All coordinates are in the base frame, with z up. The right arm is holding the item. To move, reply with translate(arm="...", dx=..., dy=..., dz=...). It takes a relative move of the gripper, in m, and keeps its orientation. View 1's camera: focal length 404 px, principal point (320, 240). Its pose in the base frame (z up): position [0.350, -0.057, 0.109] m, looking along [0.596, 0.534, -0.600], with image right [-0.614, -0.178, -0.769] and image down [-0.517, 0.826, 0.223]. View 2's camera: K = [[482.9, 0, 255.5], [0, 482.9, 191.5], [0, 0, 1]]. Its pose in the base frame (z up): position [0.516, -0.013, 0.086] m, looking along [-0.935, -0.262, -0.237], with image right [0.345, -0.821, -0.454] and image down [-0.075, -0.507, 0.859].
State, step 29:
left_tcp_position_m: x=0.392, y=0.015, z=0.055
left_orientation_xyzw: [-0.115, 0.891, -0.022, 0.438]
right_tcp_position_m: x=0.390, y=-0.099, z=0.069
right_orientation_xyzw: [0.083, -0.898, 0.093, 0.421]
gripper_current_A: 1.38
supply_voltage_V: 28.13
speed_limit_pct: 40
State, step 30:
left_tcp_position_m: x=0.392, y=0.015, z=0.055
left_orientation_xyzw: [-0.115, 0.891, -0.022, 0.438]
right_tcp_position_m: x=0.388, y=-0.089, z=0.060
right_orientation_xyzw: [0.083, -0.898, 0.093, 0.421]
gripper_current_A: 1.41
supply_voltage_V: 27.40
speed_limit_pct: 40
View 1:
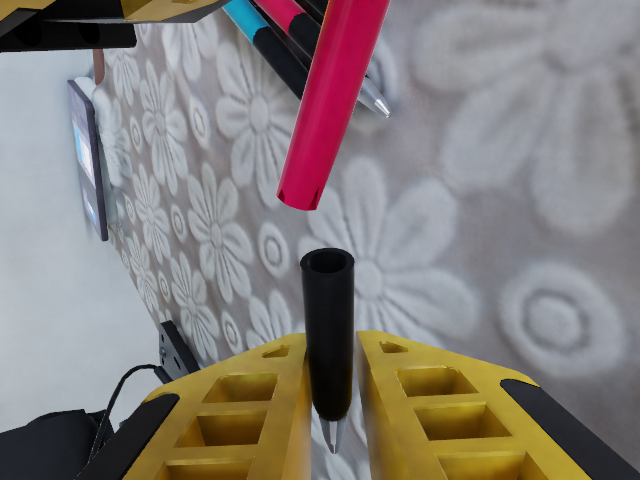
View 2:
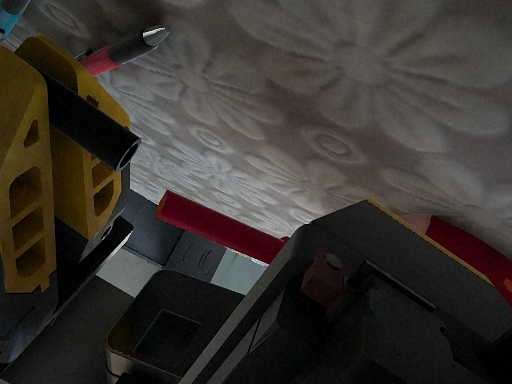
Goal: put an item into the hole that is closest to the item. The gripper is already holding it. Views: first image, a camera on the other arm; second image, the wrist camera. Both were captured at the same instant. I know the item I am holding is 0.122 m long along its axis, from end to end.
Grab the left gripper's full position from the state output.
x=0.392, y=0.015, z=0.055
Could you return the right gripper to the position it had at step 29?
translate(arm="right", dx=0.002, dy=-0.010, dz=0.009)
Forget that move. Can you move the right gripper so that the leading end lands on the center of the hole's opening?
translate(arm="right", dx=-0.003, dy=0.013, dz=-0.007)
